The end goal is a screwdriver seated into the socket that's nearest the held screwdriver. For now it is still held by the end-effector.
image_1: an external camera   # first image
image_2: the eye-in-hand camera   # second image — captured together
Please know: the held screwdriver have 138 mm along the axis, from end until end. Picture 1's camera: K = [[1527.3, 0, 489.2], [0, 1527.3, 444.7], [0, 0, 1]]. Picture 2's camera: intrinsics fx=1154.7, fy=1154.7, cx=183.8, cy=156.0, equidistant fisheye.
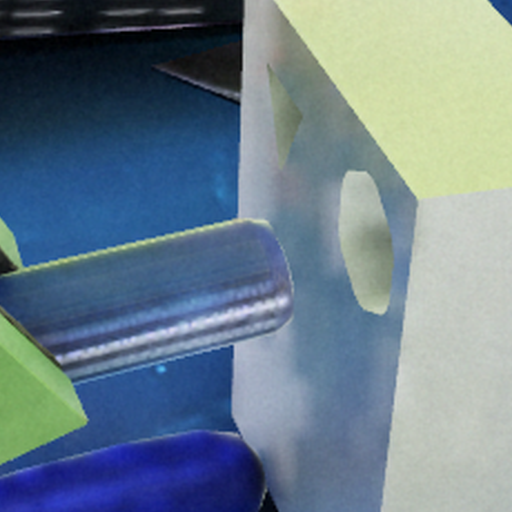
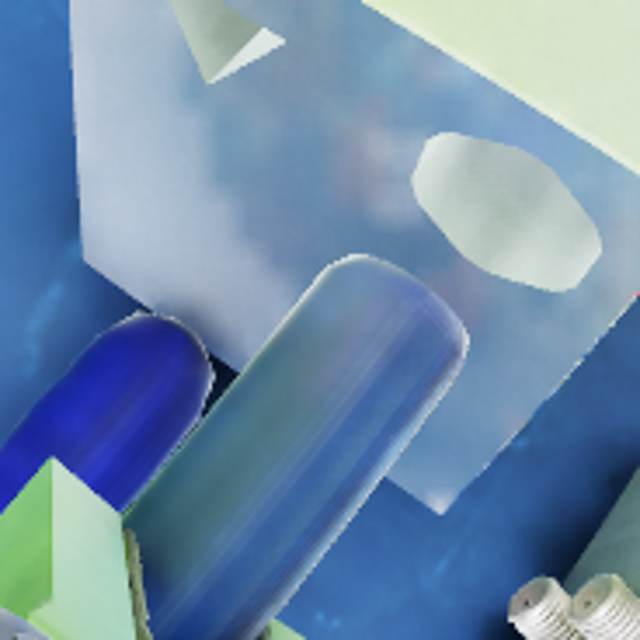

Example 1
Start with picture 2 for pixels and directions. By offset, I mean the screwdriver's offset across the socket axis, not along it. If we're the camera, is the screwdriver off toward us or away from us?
away from us
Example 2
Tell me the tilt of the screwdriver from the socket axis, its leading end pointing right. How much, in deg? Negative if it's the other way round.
1
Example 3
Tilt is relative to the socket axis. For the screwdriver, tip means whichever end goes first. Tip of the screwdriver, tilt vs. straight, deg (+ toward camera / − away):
8°
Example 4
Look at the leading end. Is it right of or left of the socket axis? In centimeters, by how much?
Left, 0.25 cm
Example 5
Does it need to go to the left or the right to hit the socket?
right
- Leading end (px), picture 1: [283, 269]
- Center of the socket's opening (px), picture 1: [365, 242]
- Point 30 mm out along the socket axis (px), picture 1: [134, 273]
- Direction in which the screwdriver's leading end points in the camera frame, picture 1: [0.92, -0.27, 0.29]
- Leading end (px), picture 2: [411, 297]
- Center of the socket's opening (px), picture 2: [503, 215]
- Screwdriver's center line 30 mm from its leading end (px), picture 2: [203, 563]
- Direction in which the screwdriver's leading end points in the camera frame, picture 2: [0.63, -0.71, 0.33]
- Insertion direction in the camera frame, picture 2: [0.61, -0.65, 0.45]
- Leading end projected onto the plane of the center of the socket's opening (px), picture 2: [465, 222]
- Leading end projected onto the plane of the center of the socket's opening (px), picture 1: [354, 259]
